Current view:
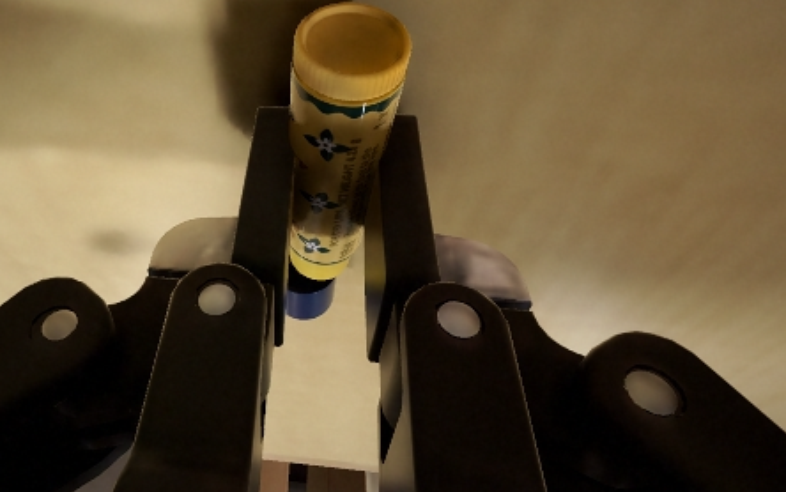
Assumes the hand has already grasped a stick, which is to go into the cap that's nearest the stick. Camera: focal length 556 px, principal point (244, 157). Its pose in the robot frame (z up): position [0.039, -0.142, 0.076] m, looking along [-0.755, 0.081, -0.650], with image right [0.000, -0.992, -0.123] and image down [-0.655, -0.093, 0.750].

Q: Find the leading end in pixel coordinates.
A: (319, 255)
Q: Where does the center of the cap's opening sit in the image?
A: (303, 263)
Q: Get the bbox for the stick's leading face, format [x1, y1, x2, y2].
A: [289, 229, 348, 282]
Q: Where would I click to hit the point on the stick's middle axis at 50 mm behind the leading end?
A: (341, 111)
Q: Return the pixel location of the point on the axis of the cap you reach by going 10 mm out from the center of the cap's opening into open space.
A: (304, 240)
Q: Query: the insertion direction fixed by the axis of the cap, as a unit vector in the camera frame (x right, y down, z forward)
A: [0.07, 0.66, 0.75]
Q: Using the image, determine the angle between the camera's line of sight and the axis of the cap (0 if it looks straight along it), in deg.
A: 30 degrees
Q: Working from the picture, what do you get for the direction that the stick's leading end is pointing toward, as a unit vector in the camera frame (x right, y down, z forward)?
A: [0.04, 0.59, 0.80]
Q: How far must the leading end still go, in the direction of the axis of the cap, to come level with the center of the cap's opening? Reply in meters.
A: 0.004 m
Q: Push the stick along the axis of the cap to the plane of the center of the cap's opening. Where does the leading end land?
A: (318, 265)
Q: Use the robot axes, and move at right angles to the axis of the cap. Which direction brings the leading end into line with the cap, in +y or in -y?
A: +y
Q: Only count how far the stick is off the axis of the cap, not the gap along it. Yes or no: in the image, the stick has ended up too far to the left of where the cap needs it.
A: No
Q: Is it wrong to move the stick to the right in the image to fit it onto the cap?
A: Yes
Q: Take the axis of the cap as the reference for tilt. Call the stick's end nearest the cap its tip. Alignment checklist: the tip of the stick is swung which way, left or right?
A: left
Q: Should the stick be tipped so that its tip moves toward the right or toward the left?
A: Its tip should move toward the right.
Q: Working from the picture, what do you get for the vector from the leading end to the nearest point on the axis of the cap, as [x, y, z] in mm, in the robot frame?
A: [-0.2, 3.4, -0.2]
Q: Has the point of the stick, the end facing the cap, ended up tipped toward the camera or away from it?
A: Away from it
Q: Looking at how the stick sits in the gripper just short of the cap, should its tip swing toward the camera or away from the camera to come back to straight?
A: Its tip should swing 5° toward the camera.
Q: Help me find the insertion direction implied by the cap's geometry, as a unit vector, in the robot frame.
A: [-1.00, -0.07, 0.00]
